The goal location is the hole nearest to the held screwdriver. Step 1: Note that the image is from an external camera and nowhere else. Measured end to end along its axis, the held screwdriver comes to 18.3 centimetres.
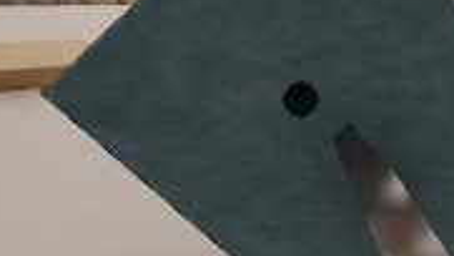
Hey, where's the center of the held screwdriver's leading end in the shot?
x=344, y=129
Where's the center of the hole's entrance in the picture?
x=301, y=100
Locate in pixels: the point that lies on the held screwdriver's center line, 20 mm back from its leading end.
x=375, y=185
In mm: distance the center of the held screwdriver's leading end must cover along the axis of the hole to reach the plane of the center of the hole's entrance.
14.7 mm
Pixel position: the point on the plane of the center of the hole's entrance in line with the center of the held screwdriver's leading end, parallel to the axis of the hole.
x=331, y=101
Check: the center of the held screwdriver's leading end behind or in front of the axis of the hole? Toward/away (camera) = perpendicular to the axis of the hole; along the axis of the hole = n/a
Behind
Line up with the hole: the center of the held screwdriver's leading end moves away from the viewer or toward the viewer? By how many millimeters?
2.0 mm toward
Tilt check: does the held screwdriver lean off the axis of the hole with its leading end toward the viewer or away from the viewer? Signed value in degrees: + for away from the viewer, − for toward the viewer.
1
